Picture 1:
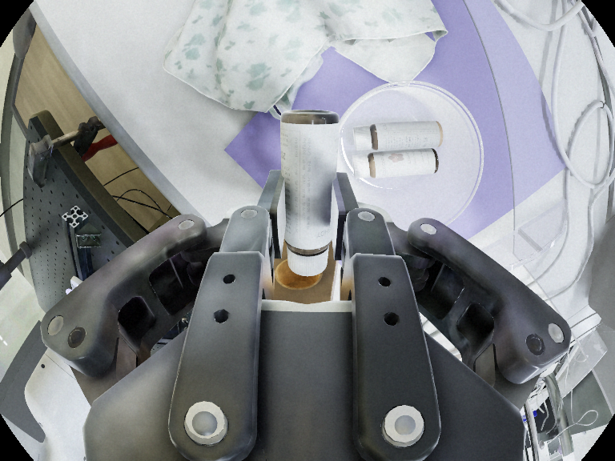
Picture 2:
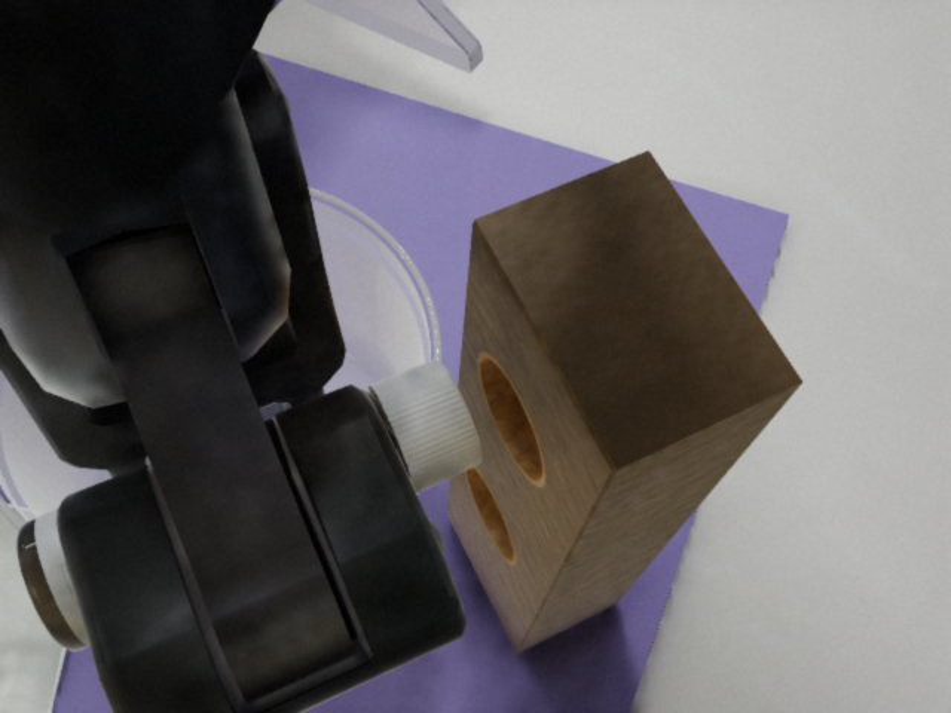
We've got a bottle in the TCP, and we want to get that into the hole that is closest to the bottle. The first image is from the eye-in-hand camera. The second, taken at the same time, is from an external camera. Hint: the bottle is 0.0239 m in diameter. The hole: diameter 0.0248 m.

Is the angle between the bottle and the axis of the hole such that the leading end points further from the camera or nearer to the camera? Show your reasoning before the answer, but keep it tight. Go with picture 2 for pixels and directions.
If it were straight, the bottle would be seen about 79° from end-on
It's seen about 81° from end-on
Its tail end leans 81 - 79 = 2° further from the camera, so its leading end points nearer to the camera
Final answer: Nearer
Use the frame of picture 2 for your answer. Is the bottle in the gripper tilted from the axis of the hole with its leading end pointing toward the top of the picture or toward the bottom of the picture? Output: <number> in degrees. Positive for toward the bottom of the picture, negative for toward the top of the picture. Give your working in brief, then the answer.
Leading end at (459, 410)
50 mm back along its center line: (200, 522)
If it were straight, that would be at (200, 525)
The difference has a component of 2.1 px toward the top of the picture
At about 5.75 px/mm, that's 2.1 / 5.75 = 0.4 mm
Its tail end leans asin(0.4 / 50) = 0° that way
Final answer: 0
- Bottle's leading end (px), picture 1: (307, 263)
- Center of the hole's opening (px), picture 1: (298, 272)
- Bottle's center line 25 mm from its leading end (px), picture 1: (308, 224)
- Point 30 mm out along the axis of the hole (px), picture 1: (296, 228)
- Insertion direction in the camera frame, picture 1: [0.01, 0.83, 0.56]
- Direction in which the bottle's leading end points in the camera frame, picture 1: [-0.01, 0.84, 0.54]
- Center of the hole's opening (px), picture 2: (510, 419)
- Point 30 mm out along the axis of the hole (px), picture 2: (360, 486)
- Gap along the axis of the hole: 7.8 mm
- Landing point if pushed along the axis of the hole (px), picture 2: (497, 394)
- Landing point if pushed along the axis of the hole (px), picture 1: (307, 274)
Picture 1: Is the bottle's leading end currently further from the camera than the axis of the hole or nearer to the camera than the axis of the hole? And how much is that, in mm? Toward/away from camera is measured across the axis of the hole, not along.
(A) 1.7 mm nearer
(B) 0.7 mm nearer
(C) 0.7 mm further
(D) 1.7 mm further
A
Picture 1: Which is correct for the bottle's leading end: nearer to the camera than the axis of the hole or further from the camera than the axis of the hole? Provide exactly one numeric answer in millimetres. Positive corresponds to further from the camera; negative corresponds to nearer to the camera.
-1.7
